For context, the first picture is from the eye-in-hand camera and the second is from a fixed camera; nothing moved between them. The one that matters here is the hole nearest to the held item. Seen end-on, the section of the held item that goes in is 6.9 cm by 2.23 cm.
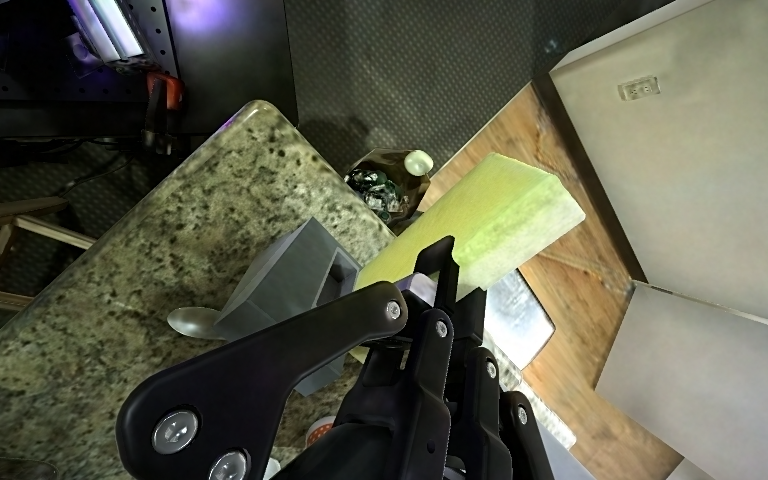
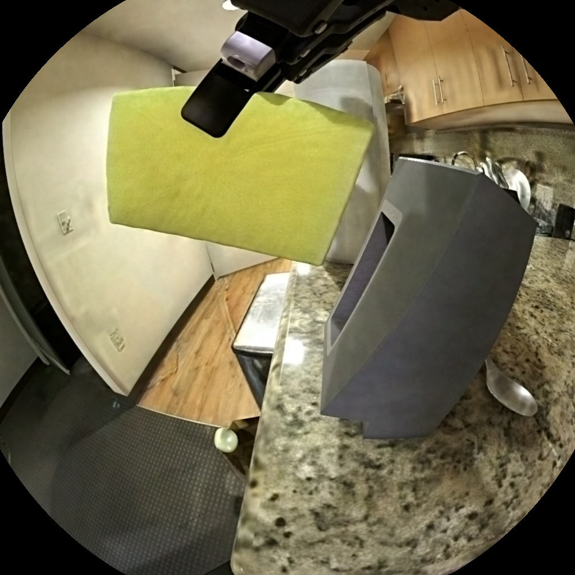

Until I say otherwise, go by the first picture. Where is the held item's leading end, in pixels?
[362, 314]
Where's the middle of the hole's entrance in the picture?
[340, 284]
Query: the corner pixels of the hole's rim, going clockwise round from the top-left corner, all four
[337, 250], [357, 270], [342, 330], [314, 305]
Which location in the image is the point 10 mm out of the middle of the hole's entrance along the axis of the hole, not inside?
[350, 277]
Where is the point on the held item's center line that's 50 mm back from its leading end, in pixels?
[424, 263]
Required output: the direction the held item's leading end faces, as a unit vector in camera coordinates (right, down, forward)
[-0.69, 0.64, 0.33]
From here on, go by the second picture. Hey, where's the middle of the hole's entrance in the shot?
[356, 283]
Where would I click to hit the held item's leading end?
[345, 195]
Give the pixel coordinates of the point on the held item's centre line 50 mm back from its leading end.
[235, 167]
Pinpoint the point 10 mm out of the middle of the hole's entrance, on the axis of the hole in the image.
[338, 277]
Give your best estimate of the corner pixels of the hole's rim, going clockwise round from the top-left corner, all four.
[381, 210], [396, 227], [330, 348], [330, 318]
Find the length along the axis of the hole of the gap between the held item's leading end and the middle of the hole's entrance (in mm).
19.5 mm
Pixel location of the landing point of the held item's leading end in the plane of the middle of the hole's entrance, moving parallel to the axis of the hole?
[384, 210]
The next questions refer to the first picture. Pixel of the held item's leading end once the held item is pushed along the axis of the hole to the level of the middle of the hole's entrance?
[339, 328]
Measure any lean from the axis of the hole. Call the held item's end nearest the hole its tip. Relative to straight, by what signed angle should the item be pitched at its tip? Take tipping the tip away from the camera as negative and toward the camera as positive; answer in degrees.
+3°
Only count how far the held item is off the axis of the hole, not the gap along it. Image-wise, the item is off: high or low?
Low
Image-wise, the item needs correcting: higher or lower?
Higher
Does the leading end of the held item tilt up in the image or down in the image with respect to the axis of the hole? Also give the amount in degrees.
down, 6 deg
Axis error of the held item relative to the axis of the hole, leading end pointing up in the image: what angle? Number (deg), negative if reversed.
-6
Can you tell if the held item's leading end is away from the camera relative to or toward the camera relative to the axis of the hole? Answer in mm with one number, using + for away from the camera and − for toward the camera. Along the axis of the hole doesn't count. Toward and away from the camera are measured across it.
-29.3
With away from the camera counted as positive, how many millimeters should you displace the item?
29.3 mm
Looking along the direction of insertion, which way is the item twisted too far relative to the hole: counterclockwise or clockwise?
clockwise
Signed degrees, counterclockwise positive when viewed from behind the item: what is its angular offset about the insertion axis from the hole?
-2
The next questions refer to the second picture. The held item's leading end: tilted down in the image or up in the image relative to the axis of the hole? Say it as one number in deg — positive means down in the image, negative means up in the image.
-2
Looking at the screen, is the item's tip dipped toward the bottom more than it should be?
No
